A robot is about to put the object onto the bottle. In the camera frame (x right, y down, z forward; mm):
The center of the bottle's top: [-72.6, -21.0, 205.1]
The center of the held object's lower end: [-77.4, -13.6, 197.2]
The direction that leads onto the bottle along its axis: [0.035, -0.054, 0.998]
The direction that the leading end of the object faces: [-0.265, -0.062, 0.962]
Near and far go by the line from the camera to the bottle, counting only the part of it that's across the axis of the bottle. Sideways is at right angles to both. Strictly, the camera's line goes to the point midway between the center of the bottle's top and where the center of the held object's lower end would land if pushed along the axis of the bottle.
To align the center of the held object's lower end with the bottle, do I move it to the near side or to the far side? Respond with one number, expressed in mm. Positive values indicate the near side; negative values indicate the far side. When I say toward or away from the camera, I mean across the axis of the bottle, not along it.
+3.9
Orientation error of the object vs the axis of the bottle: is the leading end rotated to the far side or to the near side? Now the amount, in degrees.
Far side, 17°
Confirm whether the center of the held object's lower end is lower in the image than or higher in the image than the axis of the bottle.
Lower
